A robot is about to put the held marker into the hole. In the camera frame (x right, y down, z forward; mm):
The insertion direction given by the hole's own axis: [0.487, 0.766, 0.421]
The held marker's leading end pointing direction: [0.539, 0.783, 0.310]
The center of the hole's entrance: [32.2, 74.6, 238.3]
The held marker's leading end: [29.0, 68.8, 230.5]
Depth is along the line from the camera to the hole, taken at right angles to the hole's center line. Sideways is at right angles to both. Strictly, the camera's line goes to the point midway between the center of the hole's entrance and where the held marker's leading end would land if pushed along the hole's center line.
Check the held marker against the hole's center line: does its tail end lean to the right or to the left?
left
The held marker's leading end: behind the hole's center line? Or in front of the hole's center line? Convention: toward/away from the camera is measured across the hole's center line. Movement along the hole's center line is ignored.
in front
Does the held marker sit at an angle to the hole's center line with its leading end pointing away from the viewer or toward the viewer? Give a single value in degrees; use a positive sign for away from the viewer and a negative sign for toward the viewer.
-7
